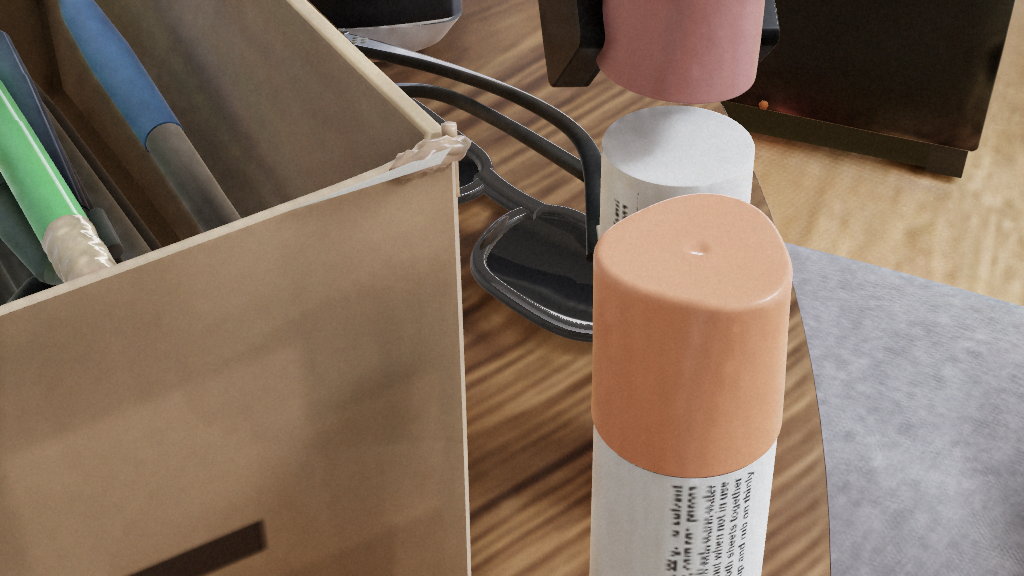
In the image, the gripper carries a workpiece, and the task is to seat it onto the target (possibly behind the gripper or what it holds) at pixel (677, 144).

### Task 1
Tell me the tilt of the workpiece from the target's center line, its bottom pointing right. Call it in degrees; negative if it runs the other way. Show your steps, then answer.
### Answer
Bottom at (675, 65)
10 mm back along its center line: (683, 12)
If it were straight, that would be at (678, 13)
The difference has a component of 5.5 px right
At about 5.97 px/mm, that's 5.5 / 5.97 = 0.9 mm
Its tail end leans asin(0.9 / 10) = 5° that way, so its bottom points left
So: -5
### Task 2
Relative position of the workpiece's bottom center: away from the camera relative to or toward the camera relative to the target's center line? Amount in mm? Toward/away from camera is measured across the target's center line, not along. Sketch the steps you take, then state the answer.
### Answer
Bottom at (675, 65), target at (677, 144)
Gap along the axis ≈ 14.3 mm
Pushed straight on, it lands at (671, 136)
Its miss has a component of 6.9 px away from the camera
Scale that way ≈ 3.0 px/mm
Offset = 6.9 / 3.0 = 2.3 mm
So: 2.3 mm away
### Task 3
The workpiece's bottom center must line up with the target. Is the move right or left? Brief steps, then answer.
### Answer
Bottom at (675, 65), target at (677, 144)
Gap along the axis ≈ 14.3 mm
Pushed straight on, it lands at (671, 136)
Its miss has a component of 7.0 px left
Scale that way ≈ 5.69 px/mm
Offset = 7.0 / 5.69 = 1.2 mm
So: Right
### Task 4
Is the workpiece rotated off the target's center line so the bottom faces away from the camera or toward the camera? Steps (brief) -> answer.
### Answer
Bottom at (675, 65)
10 mm back along its center line: (683, 12)
If it were straight, that would be at (678, 13)
The difference has a component of 1.2 px away from the camera
At about 2.78 px/mm, that's 1.2 / 2.78 = 0.4 mm
Its tail end leans asin(0.4 / 10) = 2° that way, so its bottom points toward the camera
So: Toward
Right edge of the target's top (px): (755, 147)
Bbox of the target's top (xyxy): [601, 104, 755, 186]
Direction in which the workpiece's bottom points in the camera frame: [-0.08, 0.82, 0.57]
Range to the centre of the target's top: 29.3 cm
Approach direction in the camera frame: [0.01, 0.80, 0.60]
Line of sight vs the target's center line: 58°
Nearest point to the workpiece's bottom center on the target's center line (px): (682, 72)
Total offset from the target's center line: 2.6 mm
